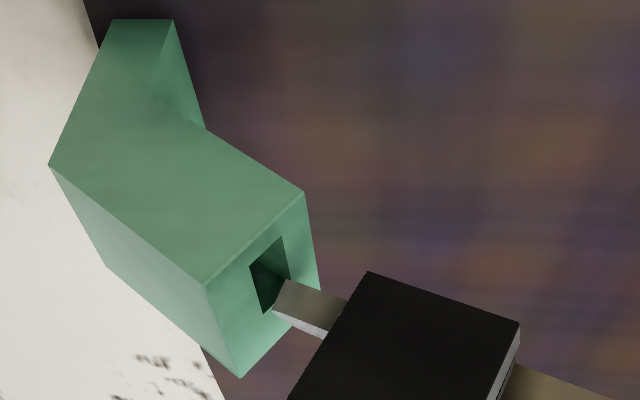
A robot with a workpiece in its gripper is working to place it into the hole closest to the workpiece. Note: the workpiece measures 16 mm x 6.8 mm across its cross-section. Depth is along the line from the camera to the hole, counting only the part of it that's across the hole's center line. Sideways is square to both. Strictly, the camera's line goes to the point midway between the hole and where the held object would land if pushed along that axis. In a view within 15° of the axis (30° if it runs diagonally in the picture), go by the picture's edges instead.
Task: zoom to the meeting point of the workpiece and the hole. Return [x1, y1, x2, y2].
[190, 210, 380, 400]
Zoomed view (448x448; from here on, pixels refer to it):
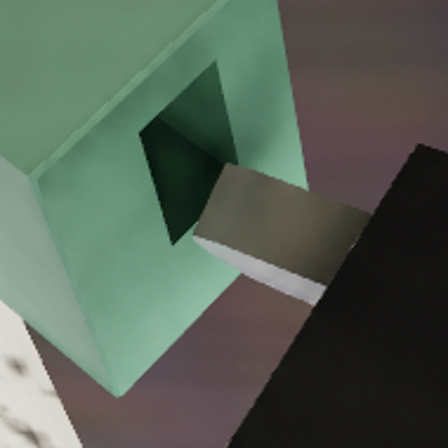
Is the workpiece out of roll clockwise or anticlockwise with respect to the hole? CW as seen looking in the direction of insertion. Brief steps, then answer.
Across its leading end, its midline runs from (207, 250) to (240, 181)
Matched to the hole, that would run from (203, 245) to (243, 186)
So it's rolled about 19° anticlockwise
Answer: anticlockwise
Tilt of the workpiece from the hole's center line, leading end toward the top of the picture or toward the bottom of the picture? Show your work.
Leading end at (223, 215)
10 mm back along its center line: (319, 253)
If it were straight, that would be at (308, 278)
The difference has a component of 26.8 px toward the top of the picture
At about 11.72 px/mm, that's 26.8 / 11.72 = 2.3 mm
Its rear end leans asin(2.3 / 10) = 13° that way, so its leading end points toward the bottom of the picture
Answer: down
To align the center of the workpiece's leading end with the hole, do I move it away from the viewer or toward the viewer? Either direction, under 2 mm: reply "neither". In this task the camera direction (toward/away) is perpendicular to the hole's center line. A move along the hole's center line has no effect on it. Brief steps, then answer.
Leading end at (223, 215), hole at (193, 156)
Gap along the axis ≈ 2.8 mm
Pushed straight in, it lands at (200, 198)
Its miss has a component of 31.3 px away from the viewer
Scale that way ≈ 5.14 px/mm
Offset = 31.3 / 5.14 = 6.1 mm
Answer: toward
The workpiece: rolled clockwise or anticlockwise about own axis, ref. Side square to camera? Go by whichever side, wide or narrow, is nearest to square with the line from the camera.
clockwise
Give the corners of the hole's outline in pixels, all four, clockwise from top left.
(138, 132), (215, 59), (241, 177), (172, 246)
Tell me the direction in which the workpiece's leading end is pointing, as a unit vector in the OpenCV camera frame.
[-0.85, -0.26, 0.46]
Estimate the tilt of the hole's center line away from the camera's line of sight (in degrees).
63
